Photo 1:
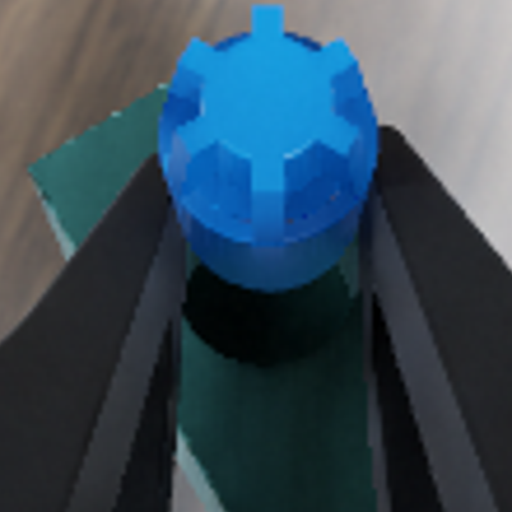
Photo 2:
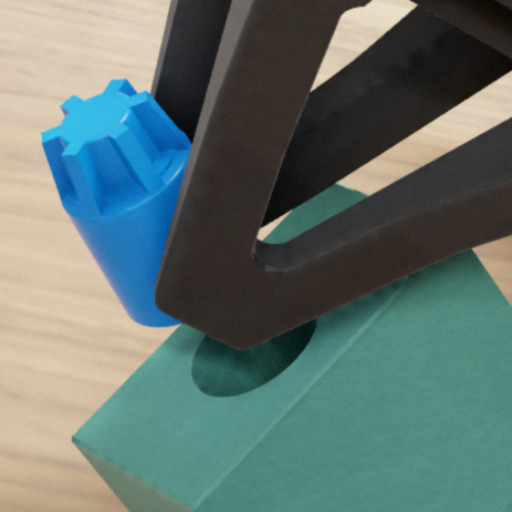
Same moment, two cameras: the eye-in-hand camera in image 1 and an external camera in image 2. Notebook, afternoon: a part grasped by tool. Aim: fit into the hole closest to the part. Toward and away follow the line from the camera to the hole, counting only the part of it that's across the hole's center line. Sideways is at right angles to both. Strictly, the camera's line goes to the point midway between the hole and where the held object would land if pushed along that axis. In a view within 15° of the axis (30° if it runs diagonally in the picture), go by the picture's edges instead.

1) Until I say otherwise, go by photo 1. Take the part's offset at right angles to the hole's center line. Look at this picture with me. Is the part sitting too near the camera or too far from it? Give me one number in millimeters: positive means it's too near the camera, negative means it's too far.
-2.5 mm
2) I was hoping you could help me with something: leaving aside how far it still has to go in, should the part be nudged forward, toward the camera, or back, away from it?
forward
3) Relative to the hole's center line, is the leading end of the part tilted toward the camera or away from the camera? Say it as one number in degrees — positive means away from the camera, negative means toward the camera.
6.7
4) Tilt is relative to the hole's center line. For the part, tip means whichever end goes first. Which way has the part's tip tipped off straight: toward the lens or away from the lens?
Away from the lens, by 6.7°.
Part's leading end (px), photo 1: (269, 195)
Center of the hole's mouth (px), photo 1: (265, 266)
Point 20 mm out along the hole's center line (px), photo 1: (262, 192)
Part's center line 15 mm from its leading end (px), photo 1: (268, 148)
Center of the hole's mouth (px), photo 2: (254, 341)
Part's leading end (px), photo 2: (187, 281)
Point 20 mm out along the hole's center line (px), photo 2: (176, 238)
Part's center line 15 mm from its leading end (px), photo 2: (139, 196)
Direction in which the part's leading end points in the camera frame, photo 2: [0.37, 0.75, 0.55]
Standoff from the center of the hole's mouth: 12.9 mm
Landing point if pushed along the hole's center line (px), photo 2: (237, 347)
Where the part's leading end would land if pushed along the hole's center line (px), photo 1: (270, 242)
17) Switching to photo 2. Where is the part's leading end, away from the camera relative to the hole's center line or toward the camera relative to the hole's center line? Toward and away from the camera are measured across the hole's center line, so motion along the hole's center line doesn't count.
Away
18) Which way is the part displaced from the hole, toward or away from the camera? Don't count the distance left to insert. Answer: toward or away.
away
